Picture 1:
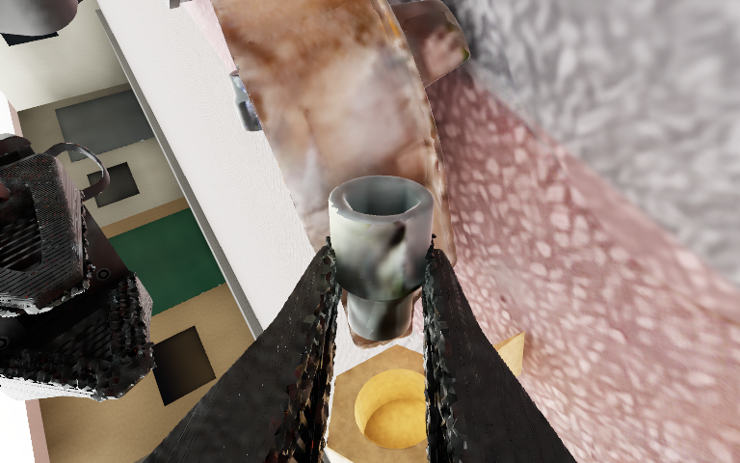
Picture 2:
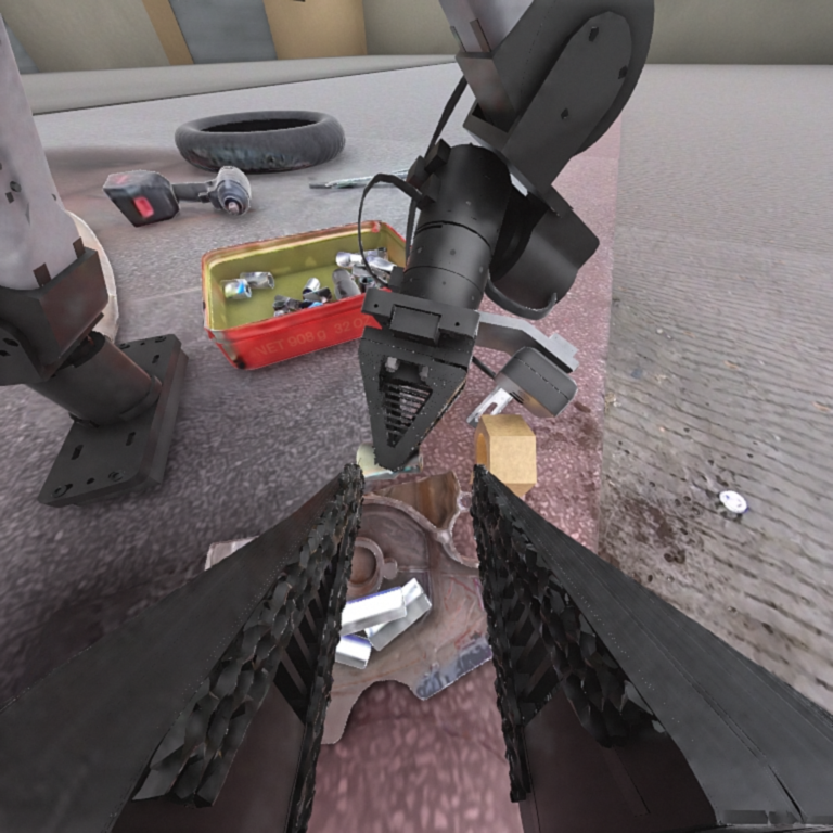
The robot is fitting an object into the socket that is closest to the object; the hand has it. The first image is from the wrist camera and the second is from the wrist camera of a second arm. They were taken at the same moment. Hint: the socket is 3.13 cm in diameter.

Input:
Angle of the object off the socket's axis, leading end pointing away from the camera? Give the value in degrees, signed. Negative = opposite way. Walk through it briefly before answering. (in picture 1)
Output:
If it were straight, the object would be seen about 44° from end-on
It's seen about 46° from end-on
Its tail end leans 46 - 44 = 2° away from the camera, so its leading end points toward the camera
=> -2
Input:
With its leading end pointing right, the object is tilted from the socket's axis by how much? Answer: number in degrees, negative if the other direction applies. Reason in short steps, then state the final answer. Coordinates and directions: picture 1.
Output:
Leading end at (379, 319)
30 mm back along its center line: (380, 237)
If it were straight, that would be at (363, 241)
The difference has a component of 17.6 px right
At about 3.69 px/mm, that's 17.6 / 3.69 = 4.8 mm
Its tail end leans asin(4.8 / 30) = 9° that way, so its leading end points left
=> -9
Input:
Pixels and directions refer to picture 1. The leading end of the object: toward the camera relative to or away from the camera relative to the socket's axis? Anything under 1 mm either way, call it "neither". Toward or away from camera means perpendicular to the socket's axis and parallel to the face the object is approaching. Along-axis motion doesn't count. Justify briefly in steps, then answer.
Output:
Picture 1: leading end at (379, 319), socket at (397, 405)
Picture 2: leading end at (420, 458), socket at (481, 455)
Let g be the gap along the axis, d the offset away from picture 1's camera, and s the offset to the right in picture 1
s ≈ 0.0 mm
In picture 1 it looks 25.1 mm out along the axis: 0.55 g + 0.84 d = 25.1
In picture 2 it looks 41.4 mm out along the axis: 0.98 g - 0.02 d + 0.22 s = 41.4
Solving: g = 42.3 mm, d = 2.2 mm
=> Away
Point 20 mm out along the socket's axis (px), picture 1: (390, 370)
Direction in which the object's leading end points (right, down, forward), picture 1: [0.00, 0.85, 0.53]
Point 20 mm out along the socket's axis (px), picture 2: (452, 455)
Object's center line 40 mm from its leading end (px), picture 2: (366, 460)
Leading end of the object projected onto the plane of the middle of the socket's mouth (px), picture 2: (481, 458)
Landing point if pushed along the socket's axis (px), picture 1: (396, 399)
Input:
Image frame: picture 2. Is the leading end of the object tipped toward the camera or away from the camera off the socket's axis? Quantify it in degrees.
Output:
Toward, 9°
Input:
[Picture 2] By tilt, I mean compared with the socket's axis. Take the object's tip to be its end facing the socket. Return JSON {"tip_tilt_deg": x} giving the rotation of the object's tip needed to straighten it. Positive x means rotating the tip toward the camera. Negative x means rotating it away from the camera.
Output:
{"tip_tilt_deg": -9}
